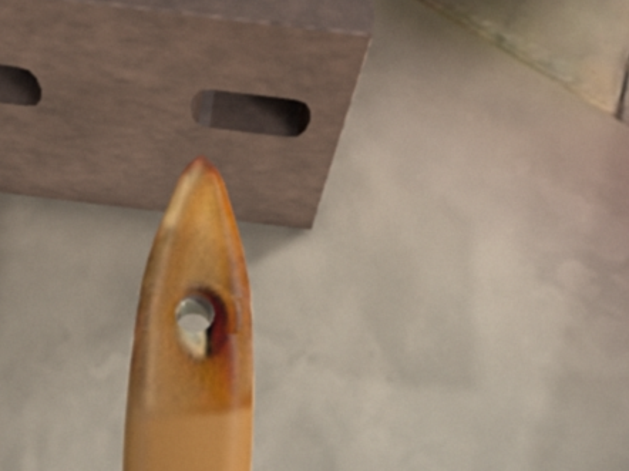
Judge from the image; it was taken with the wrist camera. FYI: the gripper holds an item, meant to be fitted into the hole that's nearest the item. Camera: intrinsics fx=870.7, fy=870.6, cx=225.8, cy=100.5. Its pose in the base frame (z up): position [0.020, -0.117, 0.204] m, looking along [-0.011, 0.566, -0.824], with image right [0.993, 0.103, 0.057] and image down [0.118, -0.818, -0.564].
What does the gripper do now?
Tilt the item's back end 4° to the left, pivoting on its leading end. Move the item 8.4 mm to the right and 8.9 mm further from the camera. Then guide it straight in.
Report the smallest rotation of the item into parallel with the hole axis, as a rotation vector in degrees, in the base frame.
[-1, 0, -4]
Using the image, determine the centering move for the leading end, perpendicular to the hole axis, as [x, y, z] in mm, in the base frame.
[8.4, 0.0, -9.0]
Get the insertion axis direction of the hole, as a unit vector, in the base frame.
[0.00, 1.00, 0.00]
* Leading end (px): [201, 158]
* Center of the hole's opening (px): [250, 114]
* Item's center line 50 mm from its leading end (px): [188, 434]
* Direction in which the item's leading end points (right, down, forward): [0.03, -0.83, 0.56]
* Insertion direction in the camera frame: [0.10, -0.82, 0.57]
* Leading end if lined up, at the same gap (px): [242, 186]
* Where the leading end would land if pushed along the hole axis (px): [212, 84]
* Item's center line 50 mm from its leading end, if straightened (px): [163, 431]
